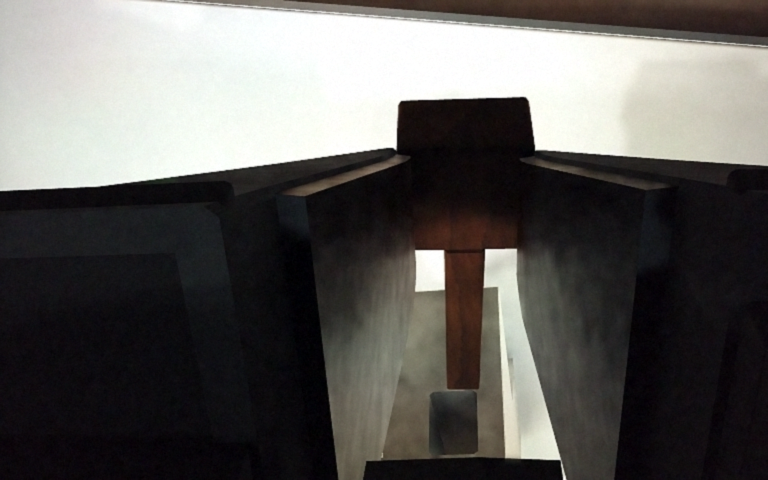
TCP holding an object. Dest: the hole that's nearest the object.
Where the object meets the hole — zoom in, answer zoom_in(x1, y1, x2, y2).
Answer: zoom_in(240, 120, 600, 480)
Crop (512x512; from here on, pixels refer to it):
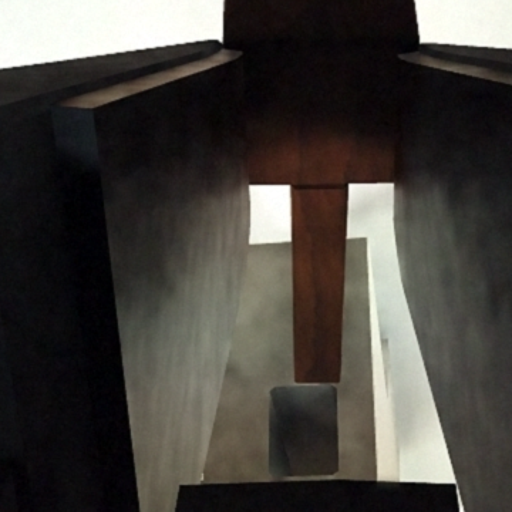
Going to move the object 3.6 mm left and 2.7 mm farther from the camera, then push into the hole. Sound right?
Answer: No. Swing the object's back end 7 deg left and 5 deg closer to the camera, pivoting on its leading end. Then make that move, and push it straight in.
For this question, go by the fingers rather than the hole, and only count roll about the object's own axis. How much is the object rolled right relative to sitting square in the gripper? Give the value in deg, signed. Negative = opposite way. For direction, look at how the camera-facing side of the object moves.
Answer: 0
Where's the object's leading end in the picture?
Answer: (316, 367)
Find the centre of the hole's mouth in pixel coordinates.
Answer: (303, 429)
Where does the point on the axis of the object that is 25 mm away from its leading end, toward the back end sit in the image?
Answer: (317, 242)
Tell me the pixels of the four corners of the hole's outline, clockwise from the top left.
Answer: (269, 386), (336, 384), (338, 474), (268, 477)
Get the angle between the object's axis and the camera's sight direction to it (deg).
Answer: 34
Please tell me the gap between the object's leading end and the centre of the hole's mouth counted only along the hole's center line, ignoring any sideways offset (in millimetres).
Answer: 21.8
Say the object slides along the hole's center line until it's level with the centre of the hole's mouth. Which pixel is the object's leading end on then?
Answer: (331, 441)
